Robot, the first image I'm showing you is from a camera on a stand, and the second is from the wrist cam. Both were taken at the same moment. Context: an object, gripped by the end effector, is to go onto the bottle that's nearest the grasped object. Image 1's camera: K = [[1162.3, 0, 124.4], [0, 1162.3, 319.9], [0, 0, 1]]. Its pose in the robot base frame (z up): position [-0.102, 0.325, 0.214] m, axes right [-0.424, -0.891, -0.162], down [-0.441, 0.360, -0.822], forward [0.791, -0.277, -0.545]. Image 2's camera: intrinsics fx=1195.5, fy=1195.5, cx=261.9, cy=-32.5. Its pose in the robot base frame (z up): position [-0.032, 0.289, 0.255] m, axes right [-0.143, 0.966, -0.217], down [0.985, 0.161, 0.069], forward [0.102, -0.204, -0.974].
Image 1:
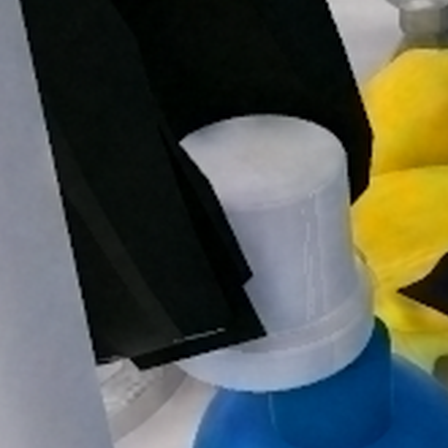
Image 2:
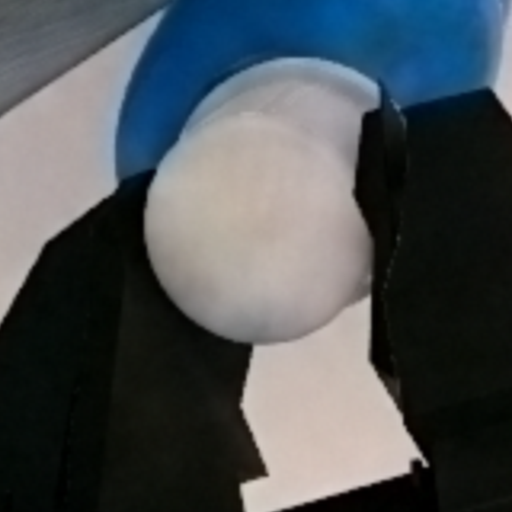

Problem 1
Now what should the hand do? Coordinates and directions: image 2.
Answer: Tilt the object's back end 3 degrees toward the bottom of the picture, pivoting on its leading end. Move the object 6.3 mm to the left and 3.3 mm toward the top of the picture. Then guide it straight on.
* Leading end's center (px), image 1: (266, 325)
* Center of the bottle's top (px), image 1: (325, 336)
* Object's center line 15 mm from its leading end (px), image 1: (258, 220)
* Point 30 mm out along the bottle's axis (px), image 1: (306, 111)
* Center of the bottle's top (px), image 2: (251, 139)
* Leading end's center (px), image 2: (302, 179)
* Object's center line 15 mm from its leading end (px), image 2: (273, 209)
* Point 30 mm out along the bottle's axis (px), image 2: (169, 214)
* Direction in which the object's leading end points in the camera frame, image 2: [0.21, -0.01, 0.98]
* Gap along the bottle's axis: 3.4 mm
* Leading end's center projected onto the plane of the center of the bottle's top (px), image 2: (308, 171)
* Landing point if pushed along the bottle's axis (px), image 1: (269, 347)
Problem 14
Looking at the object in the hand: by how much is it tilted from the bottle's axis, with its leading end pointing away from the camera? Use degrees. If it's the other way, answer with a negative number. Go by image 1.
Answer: 3
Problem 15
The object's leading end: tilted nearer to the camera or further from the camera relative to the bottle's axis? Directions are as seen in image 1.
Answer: Further
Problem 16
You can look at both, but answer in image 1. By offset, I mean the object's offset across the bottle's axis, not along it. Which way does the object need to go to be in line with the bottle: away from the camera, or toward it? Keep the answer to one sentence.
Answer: It needs to go away from the camera.
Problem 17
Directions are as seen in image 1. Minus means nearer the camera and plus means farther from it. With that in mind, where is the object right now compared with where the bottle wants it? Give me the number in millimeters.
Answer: -1.2 mm
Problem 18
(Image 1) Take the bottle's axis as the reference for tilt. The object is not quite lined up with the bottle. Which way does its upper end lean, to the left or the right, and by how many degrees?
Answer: To the right, 2°
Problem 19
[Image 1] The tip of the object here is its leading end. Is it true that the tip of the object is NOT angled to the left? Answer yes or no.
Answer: no
